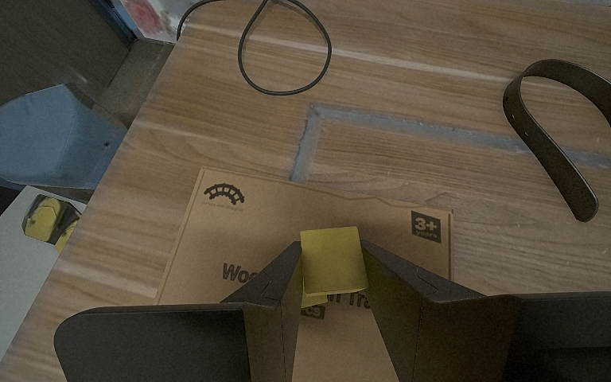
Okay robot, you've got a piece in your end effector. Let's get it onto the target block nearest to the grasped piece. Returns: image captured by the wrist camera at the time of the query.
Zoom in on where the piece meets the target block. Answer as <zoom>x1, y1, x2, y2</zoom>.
<zoom>240, 190, 400, 350</zoom>
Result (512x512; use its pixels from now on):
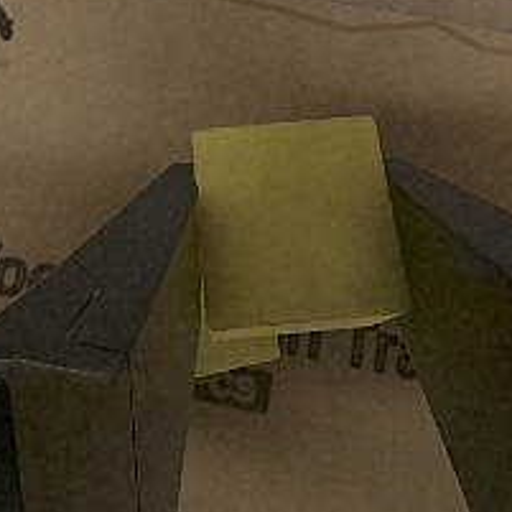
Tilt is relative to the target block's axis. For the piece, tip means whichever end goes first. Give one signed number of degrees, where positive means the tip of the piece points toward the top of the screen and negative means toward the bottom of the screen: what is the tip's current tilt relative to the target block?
-10
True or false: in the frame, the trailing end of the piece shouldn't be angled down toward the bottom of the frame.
False
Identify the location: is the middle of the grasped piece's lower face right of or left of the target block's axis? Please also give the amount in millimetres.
right, 13.7 mm
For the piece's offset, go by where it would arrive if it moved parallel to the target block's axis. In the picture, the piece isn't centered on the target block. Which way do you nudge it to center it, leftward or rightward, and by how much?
Leftward, 13.7 mm
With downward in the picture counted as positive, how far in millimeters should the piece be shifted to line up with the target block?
+10.0 mm
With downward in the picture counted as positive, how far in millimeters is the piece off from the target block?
-10.0 mm
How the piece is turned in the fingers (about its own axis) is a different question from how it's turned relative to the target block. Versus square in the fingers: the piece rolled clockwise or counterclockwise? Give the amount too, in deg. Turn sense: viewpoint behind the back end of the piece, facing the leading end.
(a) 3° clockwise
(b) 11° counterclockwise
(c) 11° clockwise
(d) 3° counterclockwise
d
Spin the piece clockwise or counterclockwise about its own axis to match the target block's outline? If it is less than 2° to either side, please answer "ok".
counterclockwise
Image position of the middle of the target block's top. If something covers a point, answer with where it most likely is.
(199,300)
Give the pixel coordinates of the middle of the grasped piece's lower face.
(281,246)
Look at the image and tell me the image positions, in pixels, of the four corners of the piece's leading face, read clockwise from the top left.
(196,175), (346,162), (374,325), (209,341)
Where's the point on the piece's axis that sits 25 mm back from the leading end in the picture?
(296,215)
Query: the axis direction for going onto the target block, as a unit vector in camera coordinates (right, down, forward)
[0.01, 0.30, 0.95]
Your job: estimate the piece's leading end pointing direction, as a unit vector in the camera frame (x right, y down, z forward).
[0.02, 0.47, 0.88]
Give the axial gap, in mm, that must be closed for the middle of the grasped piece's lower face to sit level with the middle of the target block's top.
Unclear when looking along the axis: roughly 11 to 27 mm. A look from the side would settle it.
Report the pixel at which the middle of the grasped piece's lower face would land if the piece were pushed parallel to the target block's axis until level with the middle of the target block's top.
(271,243)
